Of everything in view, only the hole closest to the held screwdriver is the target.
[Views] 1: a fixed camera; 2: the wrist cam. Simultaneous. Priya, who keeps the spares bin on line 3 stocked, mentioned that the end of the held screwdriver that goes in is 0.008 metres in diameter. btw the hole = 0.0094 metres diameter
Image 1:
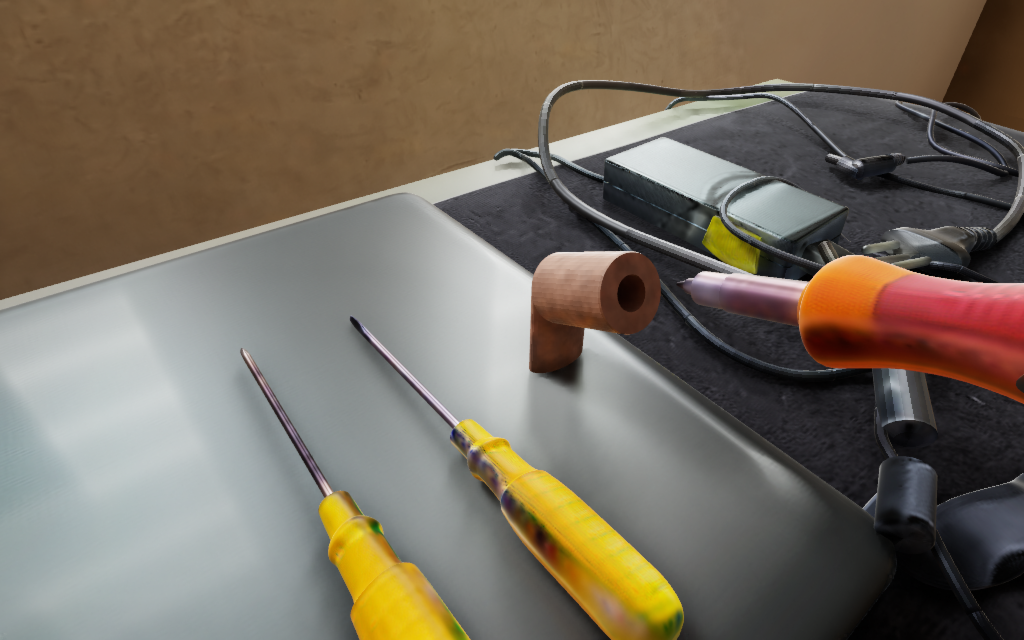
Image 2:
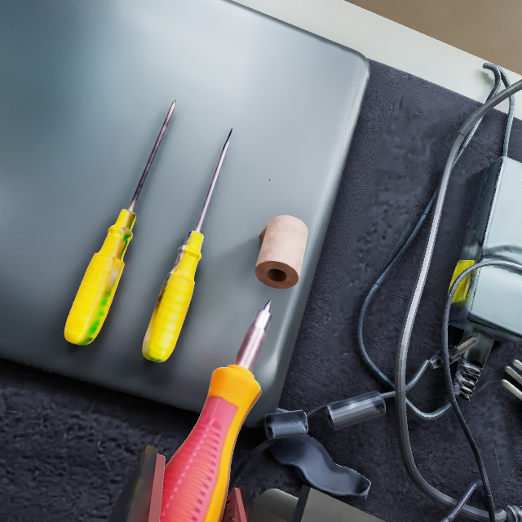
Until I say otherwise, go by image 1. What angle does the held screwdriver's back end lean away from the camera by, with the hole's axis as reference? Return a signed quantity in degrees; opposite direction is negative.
-6
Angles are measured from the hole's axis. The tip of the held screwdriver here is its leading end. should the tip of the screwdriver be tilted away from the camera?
no
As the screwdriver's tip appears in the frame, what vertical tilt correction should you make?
Tip tilted down
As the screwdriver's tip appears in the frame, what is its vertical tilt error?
Tip tilted up
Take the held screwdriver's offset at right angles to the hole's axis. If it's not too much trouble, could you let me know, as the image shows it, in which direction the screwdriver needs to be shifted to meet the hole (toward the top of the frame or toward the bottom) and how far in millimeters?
Toward the bottom of the frame, 3 mm
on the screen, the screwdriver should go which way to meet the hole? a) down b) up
a
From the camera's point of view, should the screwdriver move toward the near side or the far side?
Toward the far side.
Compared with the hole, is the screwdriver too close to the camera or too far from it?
Too close
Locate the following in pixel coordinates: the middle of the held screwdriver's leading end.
(677, 284)
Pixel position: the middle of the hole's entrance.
(631, 293)
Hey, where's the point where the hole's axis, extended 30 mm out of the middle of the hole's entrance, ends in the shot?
(734, 301)
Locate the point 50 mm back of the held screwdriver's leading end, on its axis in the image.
(912, 322)
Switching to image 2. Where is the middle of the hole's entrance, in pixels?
(276, 275)
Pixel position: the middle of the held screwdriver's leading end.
(270, 300)
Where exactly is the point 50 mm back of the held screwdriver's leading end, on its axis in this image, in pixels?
(225, 410)
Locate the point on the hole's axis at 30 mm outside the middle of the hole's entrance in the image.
(263, 331)
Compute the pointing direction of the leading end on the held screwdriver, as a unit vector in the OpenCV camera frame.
[0.33, -0.72, 0.60]
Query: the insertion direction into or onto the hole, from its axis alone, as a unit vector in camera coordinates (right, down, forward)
[0.21, -0.75, 0.62]
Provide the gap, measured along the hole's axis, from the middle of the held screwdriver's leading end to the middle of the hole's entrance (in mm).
16 mm
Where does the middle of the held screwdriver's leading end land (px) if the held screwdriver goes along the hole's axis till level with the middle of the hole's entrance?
(277, 270)
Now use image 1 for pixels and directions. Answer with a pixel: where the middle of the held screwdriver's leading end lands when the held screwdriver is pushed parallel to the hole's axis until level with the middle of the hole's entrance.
(626, 281)
